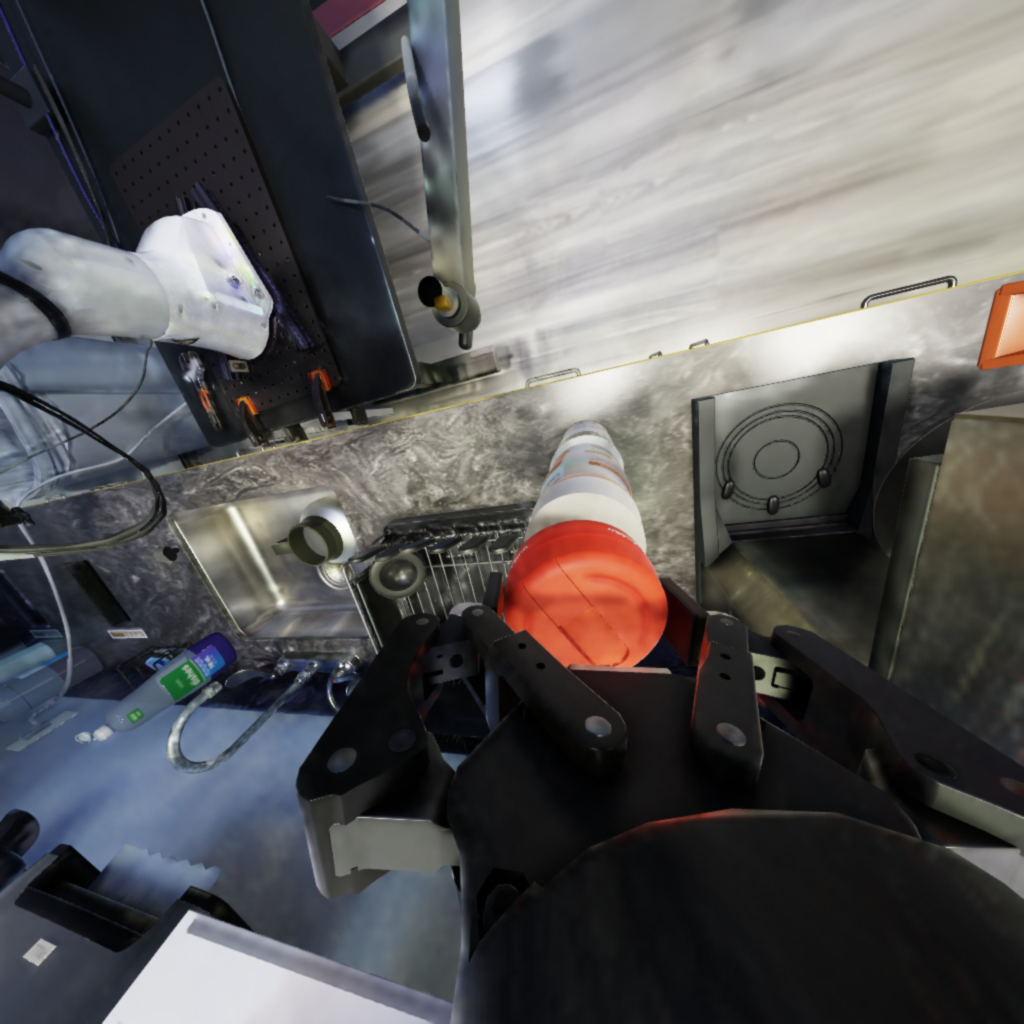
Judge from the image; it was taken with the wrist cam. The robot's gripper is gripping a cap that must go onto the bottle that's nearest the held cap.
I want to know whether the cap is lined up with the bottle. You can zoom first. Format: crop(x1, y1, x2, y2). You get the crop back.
crop(470, 430, 750, 710)
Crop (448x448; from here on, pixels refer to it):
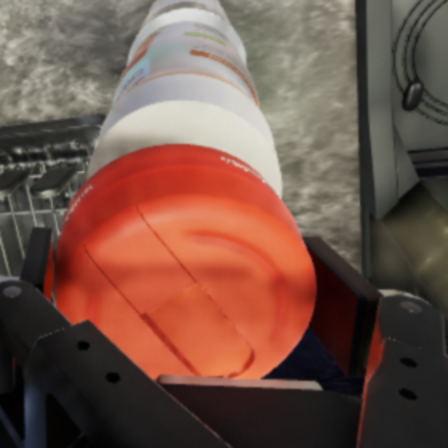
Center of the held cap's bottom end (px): [168, 245]
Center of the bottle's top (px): [178, 194]
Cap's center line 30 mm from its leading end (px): [185, 312]
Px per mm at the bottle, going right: 3.0
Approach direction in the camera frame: [0.21, -0.36, 0.91]
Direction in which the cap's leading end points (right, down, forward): [0.03, -0.41, 0.91]
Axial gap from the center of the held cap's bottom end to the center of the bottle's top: 12 mm
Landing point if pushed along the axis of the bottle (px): [169, 226]
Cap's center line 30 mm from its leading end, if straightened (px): [165, 307]
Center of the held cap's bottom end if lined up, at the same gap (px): [178, 212]
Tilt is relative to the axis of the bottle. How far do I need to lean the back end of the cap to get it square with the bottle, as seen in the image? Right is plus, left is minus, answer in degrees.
-10°
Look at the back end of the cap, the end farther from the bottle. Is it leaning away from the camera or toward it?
Away
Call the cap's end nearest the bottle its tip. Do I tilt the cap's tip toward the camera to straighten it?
No.
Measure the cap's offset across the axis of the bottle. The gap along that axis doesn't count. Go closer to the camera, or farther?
Closer.
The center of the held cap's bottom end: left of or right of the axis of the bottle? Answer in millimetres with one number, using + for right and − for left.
-3
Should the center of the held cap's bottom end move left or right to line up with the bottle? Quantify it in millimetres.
Right, 3 mm
